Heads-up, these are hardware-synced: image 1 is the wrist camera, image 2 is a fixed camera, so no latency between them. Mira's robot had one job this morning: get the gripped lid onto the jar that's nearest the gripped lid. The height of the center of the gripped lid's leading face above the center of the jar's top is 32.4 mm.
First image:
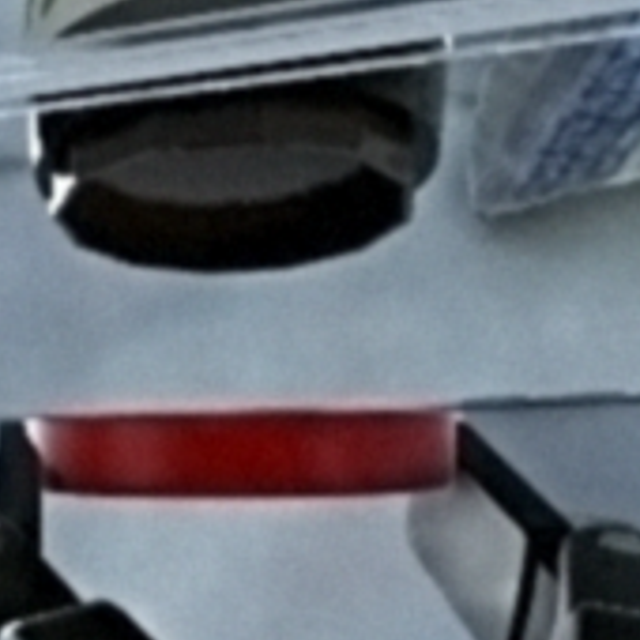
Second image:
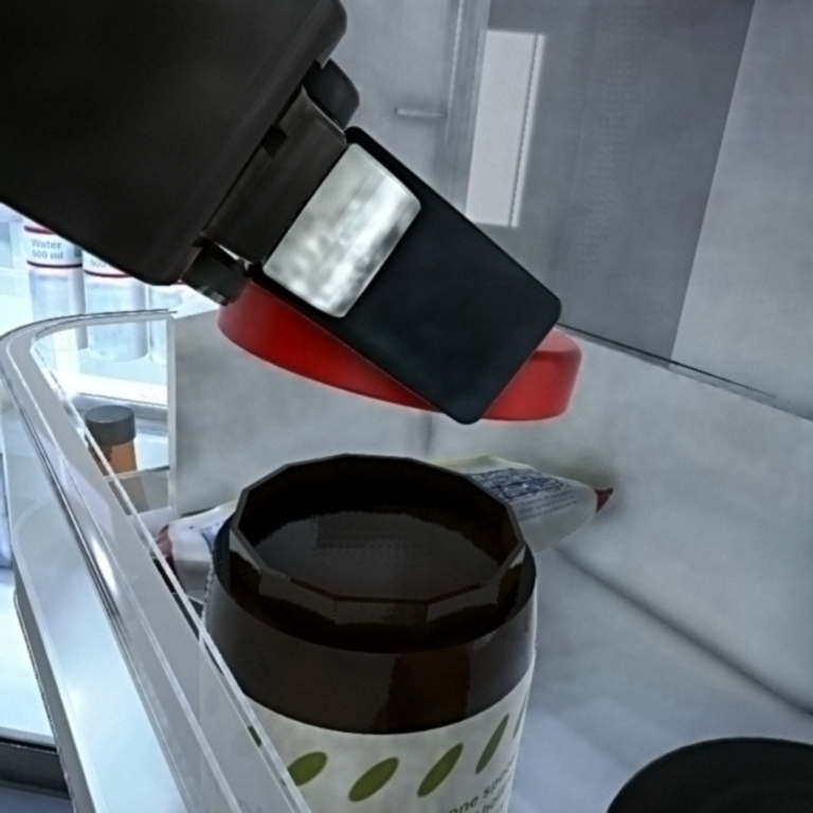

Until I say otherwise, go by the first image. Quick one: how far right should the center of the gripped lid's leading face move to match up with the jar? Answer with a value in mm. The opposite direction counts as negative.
-1
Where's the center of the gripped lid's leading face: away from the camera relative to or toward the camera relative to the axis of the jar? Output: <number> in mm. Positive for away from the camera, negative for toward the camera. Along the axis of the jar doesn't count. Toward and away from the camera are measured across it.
0
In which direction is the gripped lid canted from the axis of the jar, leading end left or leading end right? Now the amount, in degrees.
Left, 2.0 deg
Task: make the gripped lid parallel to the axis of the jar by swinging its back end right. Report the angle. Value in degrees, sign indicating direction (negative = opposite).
-2.0
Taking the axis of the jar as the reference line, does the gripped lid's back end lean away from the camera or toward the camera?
Away
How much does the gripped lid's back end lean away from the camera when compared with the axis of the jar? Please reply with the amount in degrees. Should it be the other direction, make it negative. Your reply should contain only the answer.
10.1
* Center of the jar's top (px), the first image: (228, 219)
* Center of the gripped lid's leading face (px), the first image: (230, 415)
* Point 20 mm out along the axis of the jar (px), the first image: (227, 338)
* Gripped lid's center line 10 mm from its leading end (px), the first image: (232, 479)
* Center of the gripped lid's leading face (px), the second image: (395, 358)
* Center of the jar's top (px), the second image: (379, 515)
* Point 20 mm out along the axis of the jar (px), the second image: (388, 422)
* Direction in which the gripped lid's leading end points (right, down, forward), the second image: [-0.24, 0.94, 0.26]
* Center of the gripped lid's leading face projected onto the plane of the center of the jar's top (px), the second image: (379, 513)
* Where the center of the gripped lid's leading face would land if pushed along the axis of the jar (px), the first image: (231, 219)
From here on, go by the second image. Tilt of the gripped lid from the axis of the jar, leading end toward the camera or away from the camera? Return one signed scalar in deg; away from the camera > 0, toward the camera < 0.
-6.4
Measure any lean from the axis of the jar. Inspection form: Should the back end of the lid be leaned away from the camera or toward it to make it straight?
The back end should be leaned 6.4° toward the camera.
